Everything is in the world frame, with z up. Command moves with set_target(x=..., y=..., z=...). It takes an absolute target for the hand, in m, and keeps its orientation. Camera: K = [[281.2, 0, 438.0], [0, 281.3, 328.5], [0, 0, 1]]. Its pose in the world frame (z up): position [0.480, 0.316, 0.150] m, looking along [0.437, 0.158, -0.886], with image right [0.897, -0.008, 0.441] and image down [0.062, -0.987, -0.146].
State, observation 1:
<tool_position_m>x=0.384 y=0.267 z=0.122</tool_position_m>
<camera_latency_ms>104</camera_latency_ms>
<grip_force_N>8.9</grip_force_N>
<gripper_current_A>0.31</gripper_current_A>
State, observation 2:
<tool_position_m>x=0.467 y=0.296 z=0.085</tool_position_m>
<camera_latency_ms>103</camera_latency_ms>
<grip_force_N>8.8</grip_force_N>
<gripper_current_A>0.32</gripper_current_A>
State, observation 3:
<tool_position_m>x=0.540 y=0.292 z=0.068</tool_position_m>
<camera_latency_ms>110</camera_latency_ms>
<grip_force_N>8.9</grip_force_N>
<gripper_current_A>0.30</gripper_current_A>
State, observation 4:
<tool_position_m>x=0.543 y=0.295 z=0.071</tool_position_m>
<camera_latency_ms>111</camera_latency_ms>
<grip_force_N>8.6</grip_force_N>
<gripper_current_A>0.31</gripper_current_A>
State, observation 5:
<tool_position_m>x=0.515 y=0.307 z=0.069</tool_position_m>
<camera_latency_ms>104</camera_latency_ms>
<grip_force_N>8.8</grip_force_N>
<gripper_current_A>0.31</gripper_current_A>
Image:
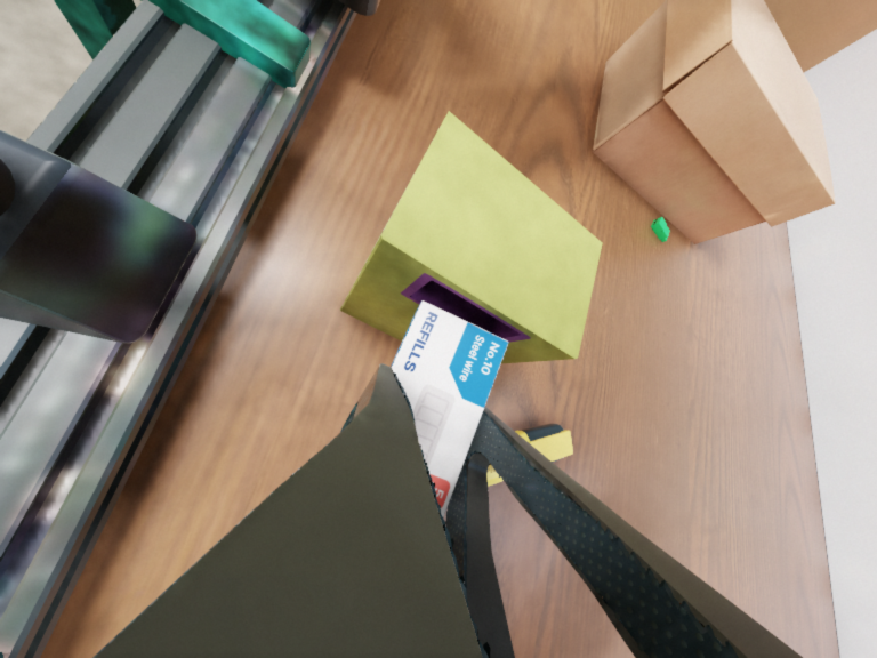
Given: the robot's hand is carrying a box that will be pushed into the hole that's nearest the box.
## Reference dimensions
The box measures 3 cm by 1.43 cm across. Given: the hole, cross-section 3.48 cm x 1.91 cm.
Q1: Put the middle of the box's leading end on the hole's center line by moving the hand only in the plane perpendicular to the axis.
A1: set_target(x=0.515, y=0.307, z=0.069)

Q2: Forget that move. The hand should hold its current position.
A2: set_target(x=0.515, y=0.307, z=0.069)
